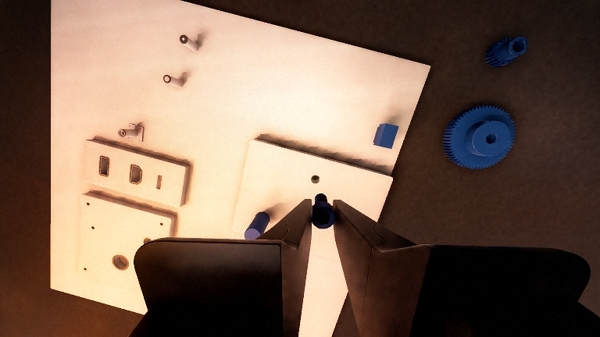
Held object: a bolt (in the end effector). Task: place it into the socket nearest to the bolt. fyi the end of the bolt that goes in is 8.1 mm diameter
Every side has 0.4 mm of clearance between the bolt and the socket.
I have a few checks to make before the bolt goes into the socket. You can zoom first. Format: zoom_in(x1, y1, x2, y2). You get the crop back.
zoom_in(260, 140, 360, 240)
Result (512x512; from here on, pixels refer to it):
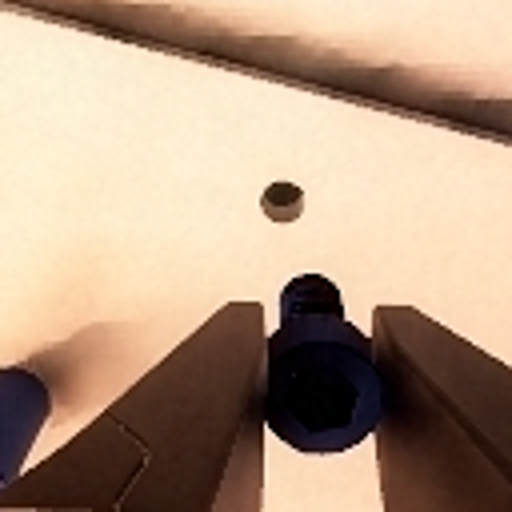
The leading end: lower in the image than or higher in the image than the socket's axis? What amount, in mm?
higher, 5 mm
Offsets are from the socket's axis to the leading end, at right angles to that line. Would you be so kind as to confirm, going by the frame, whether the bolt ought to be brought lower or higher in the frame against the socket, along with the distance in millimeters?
Lower, 5 mm
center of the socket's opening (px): x=283, y=202
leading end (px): x=310, y=301
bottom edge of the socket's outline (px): x=282, y=223
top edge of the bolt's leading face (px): x=310, y=271
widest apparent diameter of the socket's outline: 45 px
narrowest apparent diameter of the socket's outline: 42 px
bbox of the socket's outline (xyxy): [261, 180, 305, 223]
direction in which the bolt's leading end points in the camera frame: [0.06, -0.19, 0.98]
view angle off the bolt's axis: 20°
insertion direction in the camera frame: [0.06, -0.19, 0.98]
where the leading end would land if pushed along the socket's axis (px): x=294, y=177
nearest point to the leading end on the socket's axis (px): x=292, y=339
